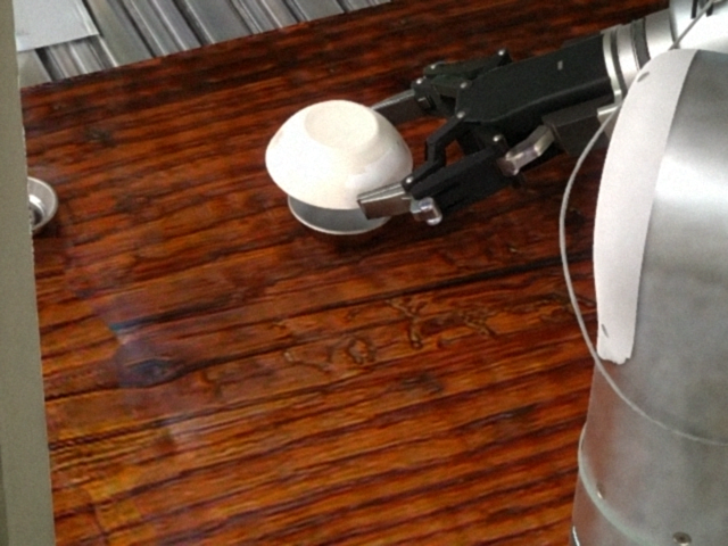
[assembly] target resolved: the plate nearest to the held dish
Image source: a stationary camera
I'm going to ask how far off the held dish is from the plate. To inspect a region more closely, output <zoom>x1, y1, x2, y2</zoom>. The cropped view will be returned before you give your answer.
<zoom>240, 70, 480, 310</zoom>
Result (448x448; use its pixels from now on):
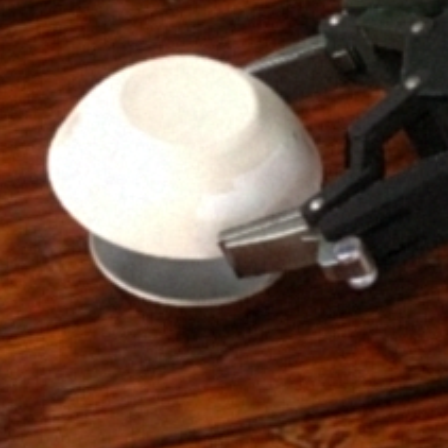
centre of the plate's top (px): [191, 237]
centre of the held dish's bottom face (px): [185, 168]
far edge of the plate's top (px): [193, 173]
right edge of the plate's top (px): [295, 241]
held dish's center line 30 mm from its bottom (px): [186, 105]
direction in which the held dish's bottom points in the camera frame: [-0.03, 0.72, 0.69]
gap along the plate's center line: 35.9 mm
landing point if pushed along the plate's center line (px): [182, 244]
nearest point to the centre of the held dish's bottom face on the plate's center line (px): [194, 161]
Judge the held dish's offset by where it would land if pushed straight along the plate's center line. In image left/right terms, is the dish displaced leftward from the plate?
Yes
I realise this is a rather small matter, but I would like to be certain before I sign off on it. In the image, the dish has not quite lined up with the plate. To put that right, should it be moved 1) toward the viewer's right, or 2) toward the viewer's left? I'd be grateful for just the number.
1
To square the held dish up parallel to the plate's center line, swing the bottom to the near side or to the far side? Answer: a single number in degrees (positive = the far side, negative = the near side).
-3
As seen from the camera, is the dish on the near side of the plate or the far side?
near
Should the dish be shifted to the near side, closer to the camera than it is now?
No
